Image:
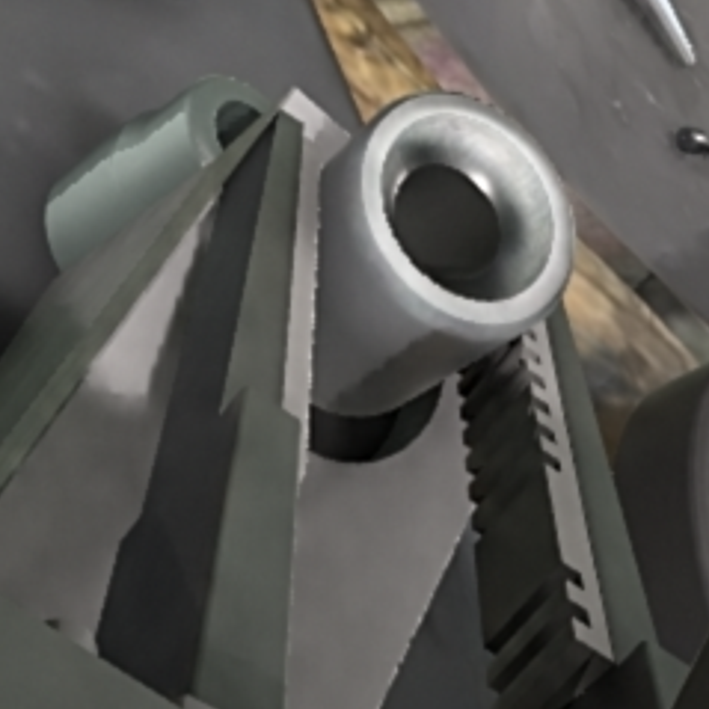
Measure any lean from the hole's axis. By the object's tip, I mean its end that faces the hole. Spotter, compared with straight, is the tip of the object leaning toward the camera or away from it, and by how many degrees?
Away from the camera, 2°
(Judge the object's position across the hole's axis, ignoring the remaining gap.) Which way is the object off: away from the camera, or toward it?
away
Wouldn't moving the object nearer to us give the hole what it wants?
Yes
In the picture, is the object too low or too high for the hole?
It's too high in the picture.
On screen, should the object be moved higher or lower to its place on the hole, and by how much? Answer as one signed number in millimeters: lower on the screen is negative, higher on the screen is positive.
-3.4 mm
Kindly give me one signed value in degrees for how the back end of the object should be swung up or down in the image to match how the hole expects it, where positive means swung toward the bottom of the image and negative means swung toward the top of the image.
+3°
